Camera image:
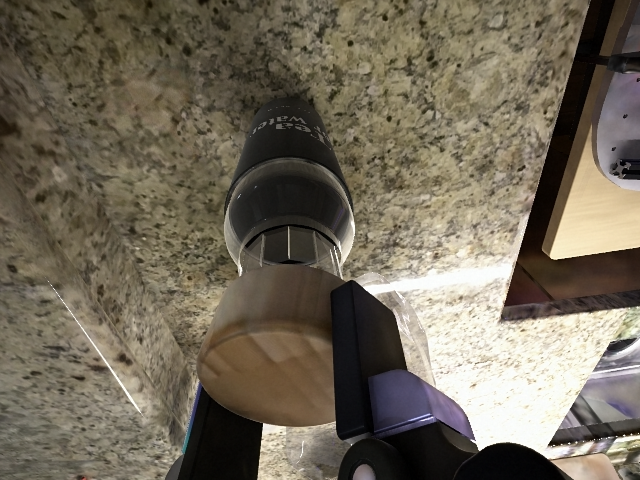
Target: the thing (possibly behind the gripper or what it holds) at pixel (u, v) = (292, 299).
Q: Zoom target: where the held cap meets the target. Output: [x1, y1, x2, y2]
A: [160, 170, 420, 430]
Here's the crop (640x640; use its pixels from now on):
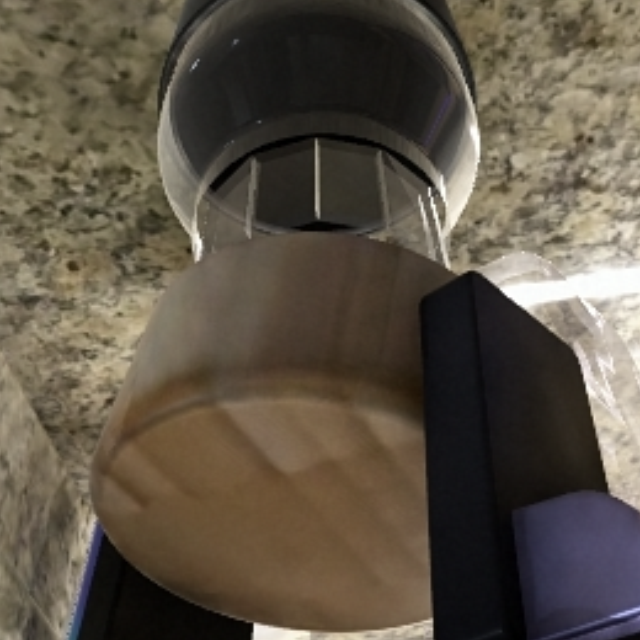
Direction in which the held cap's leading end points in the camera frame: [0.06, -0.58, 0.81]
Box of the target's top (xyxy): [188, 212, 457, 408]
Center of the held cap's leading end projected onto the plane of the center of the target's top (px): (328, 275)
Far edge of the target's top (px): (327, 410)
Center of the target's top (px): (325, 319)
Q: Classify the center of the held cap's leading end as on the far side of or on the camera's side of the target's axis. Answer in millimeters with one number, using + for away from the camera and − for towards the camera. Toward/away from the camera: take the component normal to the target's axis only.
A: -9
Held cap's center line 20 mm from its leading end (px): (310, 507)
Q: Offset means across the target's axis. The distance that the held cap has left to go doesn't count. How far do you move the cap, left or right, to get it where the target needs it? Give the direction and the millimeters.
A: 1 mm left
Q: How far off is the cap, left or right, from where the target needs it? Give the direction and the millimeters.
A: 1 mm right
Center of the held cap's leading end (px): (331, 370)
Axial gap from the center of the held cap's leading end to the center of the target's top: 19 mm
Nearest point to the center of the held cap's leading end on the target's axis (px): (327, 415)
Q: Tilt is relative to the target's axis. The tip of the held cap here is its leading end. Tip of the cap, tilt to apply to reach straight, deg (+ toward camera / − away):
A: -2°
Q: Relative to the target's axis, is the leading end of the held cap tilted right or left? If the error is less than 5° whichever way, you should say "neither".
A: Right
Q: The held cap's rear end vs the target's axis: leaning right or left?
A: Left
